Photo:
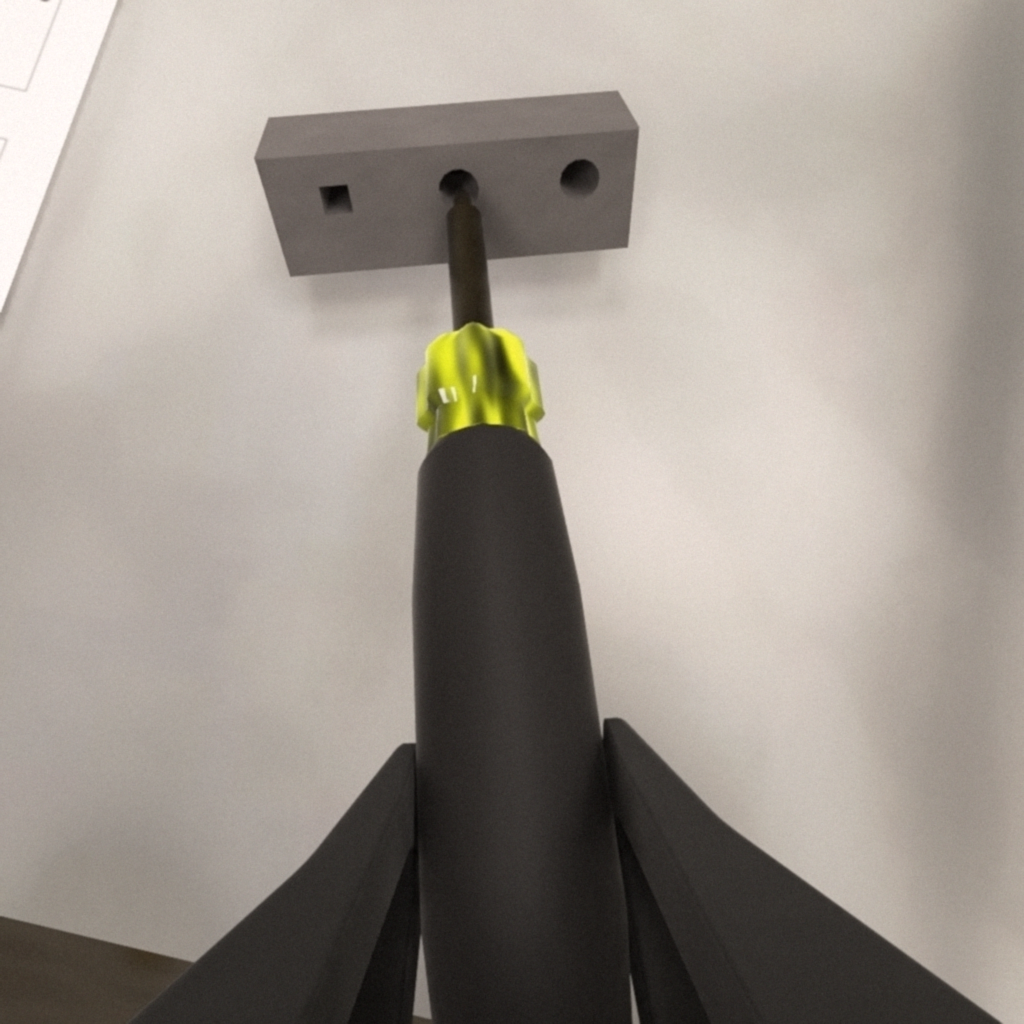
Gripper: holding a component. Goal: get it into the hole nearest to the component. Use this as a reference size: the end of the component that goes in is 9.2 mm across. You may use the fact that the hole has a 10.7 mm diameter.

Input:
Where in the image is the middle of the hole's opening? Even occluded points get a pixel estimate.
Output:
(458, 189)
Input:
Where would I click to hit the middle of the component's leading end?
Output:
(460, 183)
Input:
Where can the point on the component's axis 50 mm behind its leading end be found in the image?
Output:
(472, 320)
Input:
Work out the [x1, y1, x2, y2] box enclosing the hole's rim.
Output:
[438, 169, 479, 209]
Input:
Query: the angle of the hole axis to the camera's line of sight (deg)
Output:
24°
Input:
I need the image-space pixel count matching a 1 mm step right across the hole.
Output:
3.8
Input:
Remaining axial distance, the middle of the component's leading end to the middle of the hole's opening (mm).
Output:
1 mm
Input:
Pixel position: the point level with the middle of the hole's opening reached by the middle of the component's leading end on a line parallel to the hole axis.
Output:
(460, 181)
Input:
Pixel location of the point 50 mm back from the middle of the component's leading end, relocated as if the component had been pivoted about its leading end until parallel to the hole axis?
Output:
(473, 285)
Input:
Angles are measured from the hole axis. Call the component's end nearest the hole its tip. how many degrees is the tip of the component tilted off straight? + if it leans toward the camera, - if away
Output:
+10°
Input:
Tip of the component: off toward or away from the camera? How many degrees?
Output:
Toward, 10°
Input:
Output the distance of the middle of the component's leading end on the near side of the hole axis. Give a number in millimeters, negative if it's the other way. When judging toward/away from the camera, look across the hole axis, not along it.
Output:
2
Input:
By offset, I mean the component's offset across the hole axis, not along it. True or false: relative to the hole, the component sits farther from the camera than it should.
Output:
False
